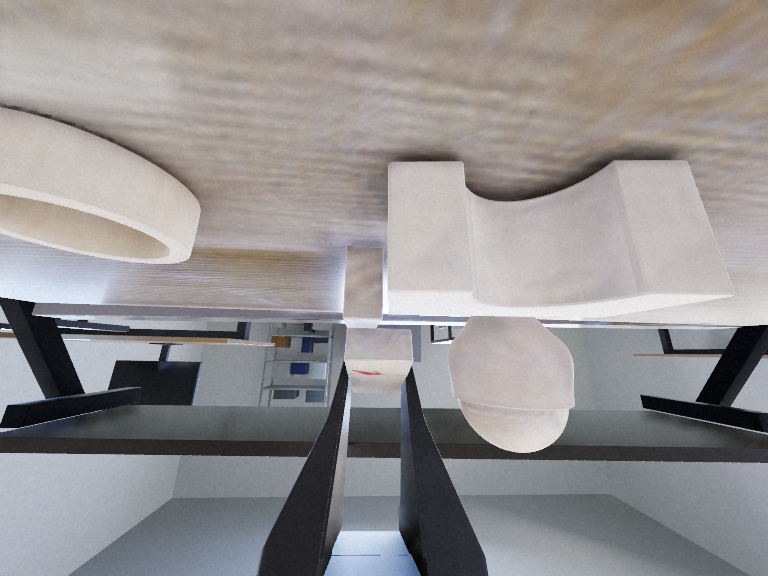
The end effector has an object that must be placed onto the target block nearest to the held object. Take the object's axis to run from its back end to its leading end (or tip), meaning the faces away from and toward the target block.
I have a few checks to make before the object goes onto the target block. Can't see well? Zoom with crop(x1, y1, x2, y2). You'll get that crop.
crop(330, 300, 450, 420)
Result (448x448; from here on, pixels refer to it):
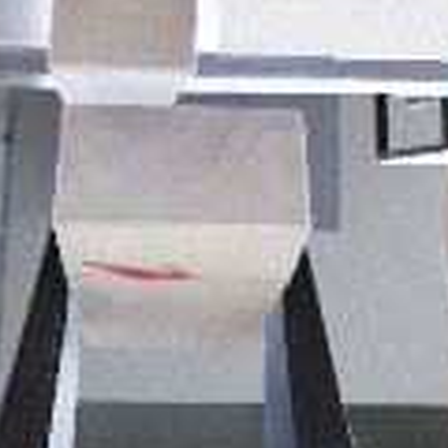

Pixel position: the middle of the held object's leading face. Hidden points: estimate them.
x=176, y=193

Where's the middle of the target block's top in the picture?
x=117, y=101

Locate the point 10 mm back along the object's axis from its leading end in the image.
x=173, y=263

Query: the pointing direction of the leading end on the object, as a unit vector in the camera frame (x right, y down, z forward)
[0.02, -0.82, 0.57]

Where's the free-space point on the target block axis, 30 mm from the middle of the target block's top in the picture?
x=106, y=348

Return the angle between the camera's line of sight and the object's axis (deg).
70 degrees

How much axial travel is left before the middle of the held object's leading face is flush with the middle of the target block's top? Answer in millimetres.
11 mm

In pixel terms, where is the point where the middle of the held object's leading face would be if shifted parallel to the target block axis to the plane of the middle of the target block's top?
x=178, y=114

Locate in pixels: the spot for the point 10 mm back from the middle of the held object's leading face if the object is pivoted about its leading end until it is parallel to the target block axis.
x=174, y=266

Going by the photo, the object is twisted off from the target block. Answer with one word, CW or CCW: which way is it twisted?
CCW

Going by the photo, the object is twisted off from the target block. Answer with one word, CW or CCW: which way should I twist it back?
CW

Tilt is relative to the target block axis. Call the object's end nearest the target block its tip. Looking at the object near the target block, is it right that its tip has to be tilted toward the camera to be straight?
Yes

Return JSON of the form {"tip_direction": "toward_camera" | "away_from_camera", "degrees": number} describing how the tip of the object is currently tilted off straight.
{"tip_direction": "away_from_camera", "degrees": 20}

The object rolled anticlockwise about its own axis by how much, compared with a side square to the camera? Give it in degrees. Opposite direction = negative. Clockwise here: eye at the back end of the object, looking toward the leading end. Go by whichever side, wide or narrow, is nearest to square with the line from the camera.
0

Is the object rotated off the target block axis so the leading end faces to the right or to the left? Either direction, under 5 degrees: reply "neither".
neither

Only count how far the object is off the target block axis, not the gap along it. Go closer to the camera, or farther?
Closer.
